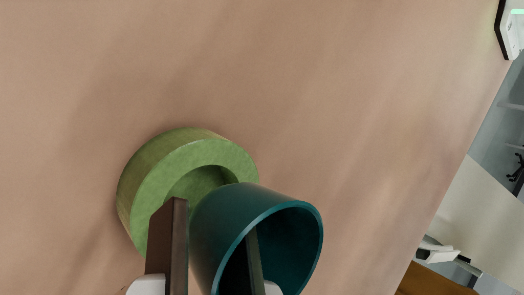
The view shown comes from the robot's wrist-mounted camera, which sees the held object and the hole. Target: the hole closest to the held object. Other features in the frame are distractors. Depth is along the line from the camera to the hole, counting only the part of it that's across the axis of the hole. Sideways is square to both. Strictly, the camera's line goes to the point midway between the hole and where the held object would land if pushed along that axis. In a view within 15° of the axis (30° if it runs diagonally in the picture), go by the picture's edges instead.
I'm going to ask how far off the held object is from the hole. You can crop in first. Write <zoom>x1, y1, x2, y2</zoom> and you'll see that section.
<zoom>80, 35, 340, 295</zoom>
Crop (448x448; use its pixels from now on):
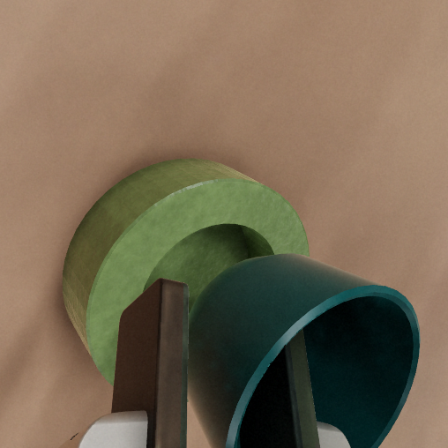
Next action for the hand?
Move the held object 1.3 mm down in the image and 15.0 mm away from the camera. Then guide it straight in.
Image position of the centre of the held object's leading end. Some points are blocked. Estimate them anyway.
(247, 320)
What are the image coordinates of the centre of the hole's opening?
(214, 295)
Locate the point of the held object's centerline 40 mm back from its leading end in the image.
(326, 392)
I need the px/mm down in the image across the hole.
2.6
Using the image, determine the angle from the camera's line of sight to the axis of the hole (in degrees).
40 degrees
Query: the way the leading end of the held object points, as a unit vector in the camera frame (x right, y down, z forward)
[-0.62, -0.29, 0.73]
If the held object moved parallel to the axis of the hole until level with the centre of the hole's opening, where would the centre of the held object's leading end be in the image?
(194, 272)
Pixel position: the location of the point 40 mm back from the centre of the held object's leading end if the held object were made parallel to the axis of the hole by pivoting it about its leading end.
(325, 391)
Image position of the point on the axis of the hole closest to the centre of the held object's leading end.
(267, 344)
